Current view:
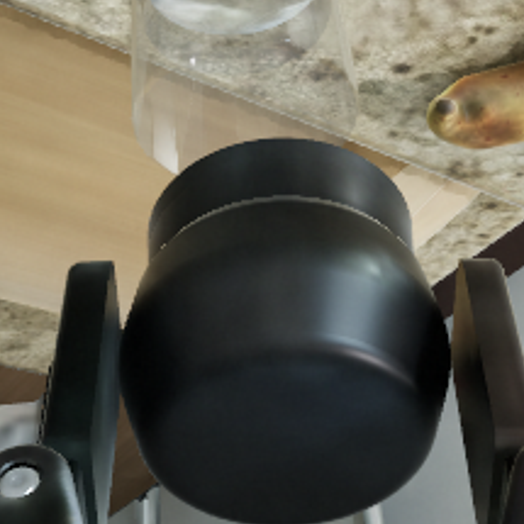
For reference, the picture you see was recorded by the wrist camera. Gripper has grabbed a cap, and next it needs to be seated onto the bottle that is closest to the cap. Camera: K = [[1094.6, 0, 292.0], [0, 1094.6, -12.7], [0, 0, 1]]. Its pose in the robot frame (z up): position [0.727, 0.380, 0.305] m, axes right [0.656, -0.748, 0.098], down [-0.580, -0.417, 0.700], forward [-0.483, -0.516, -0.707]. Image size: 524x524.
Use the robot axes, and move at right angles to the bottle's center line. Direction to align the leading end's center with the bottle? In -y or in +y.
+y
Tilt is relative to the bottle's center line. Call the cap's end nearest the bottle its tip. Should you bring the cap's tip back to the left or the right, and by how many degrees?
The left, 3.0°
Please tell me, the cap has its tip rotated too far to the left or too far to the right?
Too far to the right.
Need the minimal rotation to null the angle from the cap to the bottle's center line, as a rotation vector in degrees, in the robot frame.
[11, -7, 0]
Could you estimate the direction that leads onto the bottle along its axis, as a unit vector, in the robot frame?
[0.00, 0.00, -1.00]
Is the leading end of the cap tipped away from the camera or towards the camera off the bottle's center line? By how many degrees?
12.7° away
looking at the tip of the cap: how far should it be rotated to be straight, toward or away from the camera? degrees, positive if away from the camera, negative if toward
-12.7°
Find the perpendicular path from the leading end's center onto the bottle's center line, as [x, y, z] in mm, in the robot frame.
[0.4, 6.1, 0.0]
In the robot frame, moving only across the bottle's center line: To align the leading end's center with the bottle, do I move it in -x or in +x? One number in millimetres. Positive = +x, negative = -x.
0.4
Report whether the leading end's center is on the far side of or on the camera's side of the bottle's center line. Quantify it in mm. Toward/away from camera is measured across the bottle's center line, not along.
4.5 mm to the far side
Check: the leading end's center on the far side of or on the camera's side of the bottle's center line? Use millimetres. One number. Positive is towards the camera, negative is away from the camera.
-4.5
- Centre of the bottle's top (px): (246, 123)
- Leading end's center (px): (280, 238)
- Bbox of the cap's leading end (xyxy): [148, 136, 412, 328]
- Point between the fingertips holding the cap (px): (284, 291)
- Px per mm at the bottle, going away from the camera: 3.2
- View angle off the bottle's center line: 51.7°
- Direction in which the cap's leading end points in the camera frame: [-0.04, -0.53, 0.85]
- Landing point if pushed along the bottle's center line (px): (269, 135)
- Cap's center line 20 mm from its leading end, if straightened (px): (291, 341)
